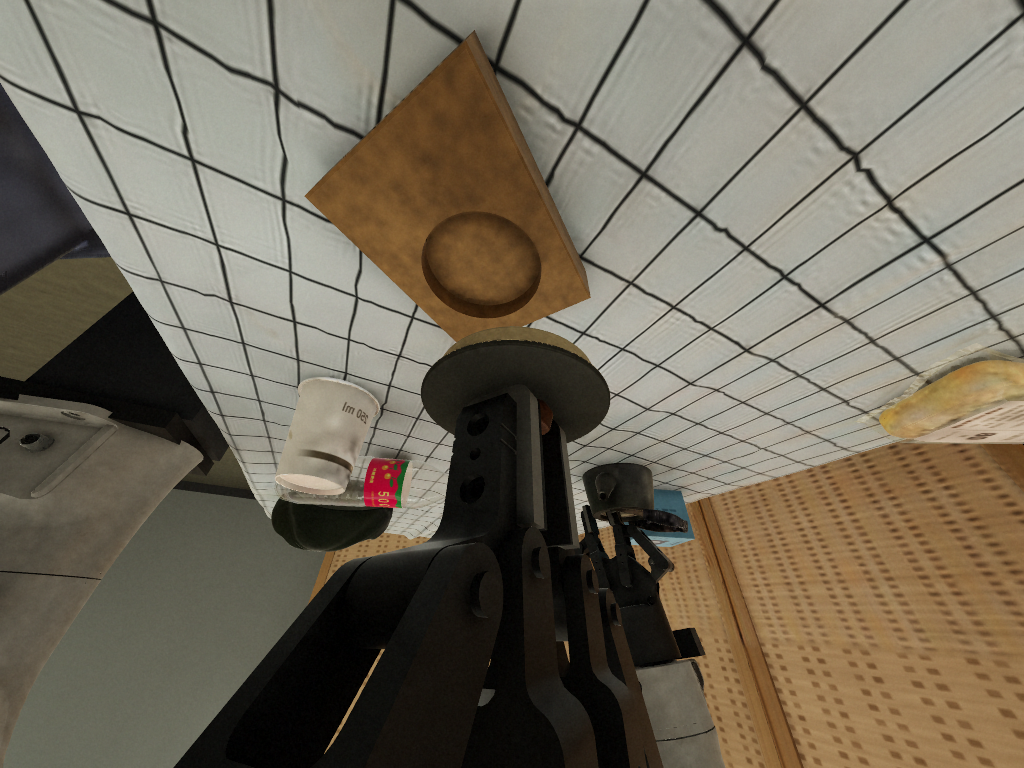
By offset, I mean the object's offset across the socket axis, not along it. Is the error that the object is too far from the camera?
No
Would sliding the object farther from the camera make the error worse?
No
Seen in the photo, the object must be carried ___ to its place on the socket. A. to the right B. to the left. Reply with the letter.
B
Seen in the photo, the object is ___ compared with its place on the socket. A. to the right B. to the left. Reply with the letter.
A
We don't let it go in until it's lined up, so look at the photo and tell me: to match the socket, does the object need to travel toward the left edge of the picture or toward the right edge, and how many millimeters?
Toward the left edge, 18 mm
